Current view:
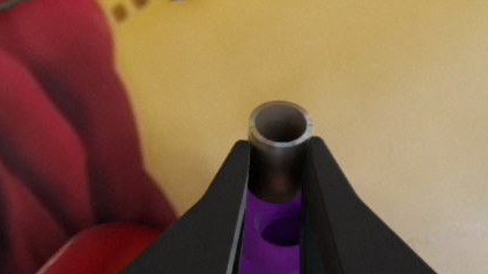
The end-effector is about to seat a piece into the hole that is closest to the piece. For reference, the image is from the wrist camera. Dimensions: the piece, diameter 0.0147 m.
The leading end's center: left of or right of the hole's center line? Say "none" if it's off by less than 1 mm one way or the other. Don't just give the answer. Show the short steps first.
Leading end at (275, 180), hole at (288, 218)
Gap along the axis ≈ 16.5 mm
Pushed straight in, it lands at (281, 219)
Its miss has a component of 6.9 px left
Scale that way ≈ 3.82 px/mm
Offset = 6.9 / 3.82 = 1.8 mm
=> Left

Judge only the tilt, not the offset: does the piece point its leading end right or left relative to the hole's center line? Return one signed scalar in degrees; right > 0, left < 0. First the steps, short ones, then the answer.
Leading end at (275, 180)
10 mm back along its center line: (278, 152)
If it were straight, that would be at (271, 153)
The difference has a component of 6.4 px right
At about 4.24 px/mm, that's 6.4 / 4.24 = 1.5 mm
Its rear end leans asin(1.5 / 10) = 9° that way, so its leading end points left
=> -9

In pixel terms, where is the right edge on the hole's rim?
(321, 213)

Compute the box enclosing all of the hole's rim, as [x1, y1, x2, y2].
[254, 192, 321, 246]

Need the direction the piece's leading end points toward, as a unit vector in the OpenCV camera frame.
[-0.05, 0.64, 0.77]
